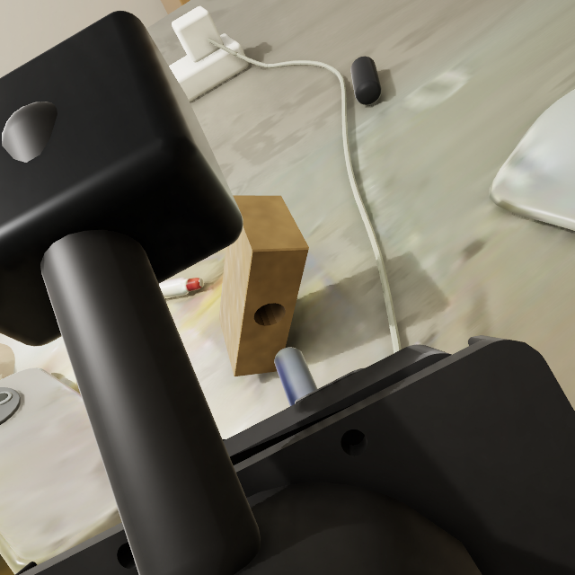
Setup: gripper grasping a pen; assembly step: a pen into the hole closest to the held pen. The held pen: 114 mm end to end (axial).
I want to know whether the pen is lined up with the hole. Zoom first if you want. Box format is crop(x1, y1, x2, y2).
crop(220, 270, 350, 400)
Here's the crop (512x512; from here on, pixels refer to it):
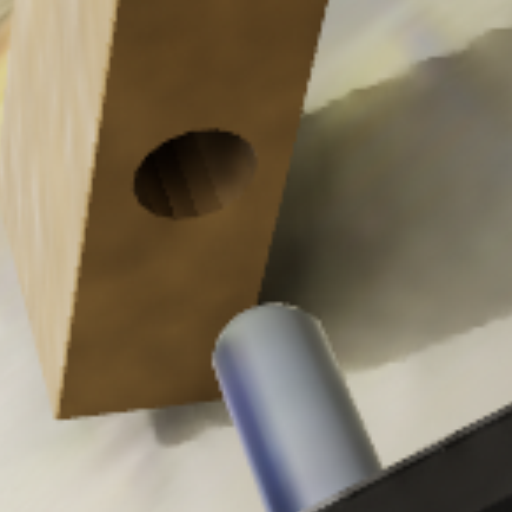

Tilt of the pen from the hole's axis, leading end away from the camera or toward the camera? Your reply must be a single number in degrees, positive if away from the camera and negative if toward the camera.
0

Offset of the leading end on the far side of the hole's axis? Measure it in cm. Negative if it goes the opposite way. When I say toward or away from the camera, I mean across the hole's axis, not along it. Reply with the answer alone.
0.2

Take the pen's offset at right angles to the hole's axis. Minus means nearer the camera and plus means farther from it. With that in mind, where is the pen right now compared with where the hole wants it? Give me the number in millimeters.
+2 mm

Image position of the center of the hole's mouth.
(195, 175)

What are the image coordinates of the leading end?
(262, 332)

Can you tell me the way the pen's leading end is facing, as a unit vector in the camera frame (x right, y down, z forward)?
[-0.30, -0.64, 0.71]

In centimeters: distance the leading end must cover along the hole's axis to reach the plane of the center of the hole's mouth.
2.4 cm

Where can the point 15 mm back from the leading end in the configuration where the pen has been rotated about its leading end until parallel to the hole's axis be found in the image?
(301, 438)

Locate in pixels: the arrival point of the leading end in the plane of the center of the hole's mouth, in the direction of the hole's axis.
(206, 184)

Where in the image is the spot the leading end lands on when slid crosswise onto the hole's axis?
(250, 323)
